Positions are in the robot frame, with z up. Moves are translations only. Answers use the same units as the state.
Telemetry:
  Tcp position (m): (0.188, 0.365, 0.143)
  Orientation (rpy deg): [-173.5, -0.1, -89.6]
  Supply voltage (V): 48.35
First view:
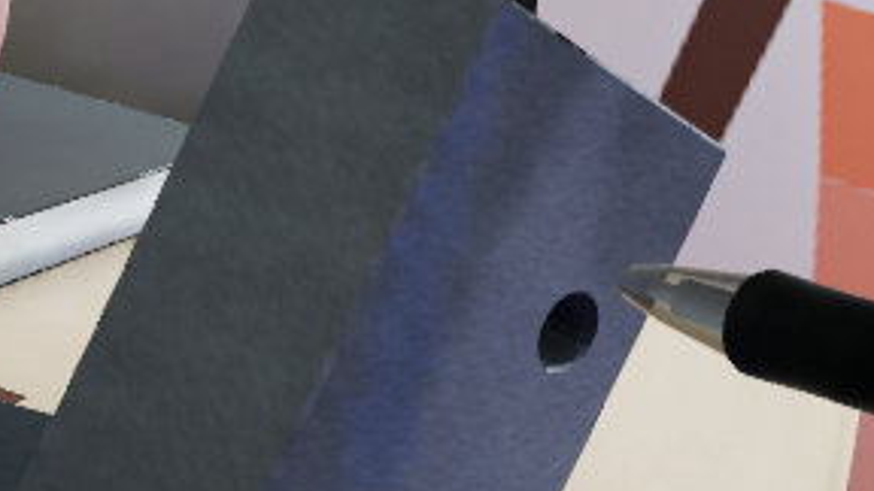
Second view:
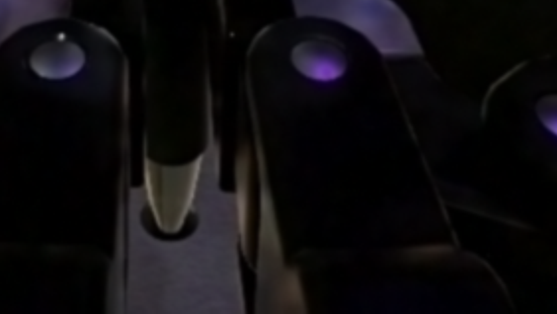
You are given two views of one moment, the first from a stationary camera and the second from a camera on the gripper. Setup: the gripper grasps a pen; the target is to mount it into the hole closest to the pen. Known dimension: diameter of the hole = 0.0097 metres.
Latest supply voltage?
48.35 V
